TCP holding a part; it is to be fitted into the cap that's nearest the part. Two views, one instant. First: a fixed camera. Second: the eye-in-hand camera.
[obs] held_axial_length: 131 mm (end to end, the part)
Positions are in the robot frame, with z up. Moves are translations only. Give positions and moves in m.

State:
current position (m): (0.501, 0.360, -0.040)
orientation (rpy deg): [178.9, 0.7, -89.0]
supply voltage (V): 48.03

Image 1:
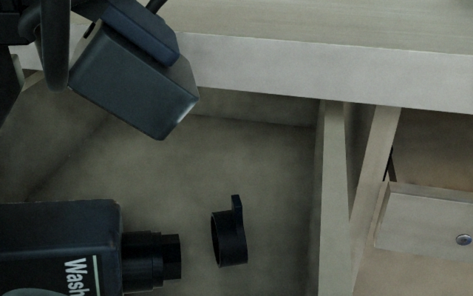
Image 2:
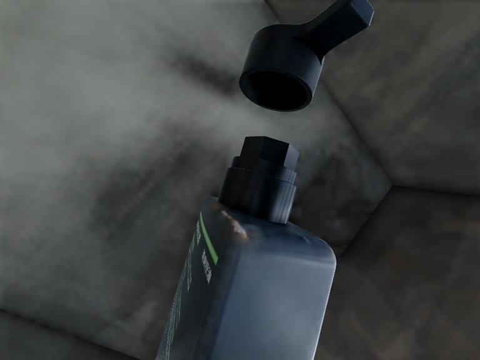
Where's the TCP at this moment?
(0.501, 0.360, -0.040)
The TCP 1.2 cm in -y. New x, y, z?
(0.501, 0.348, -0.040)
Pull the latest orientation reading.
[178.9, 0.7, -89.0]
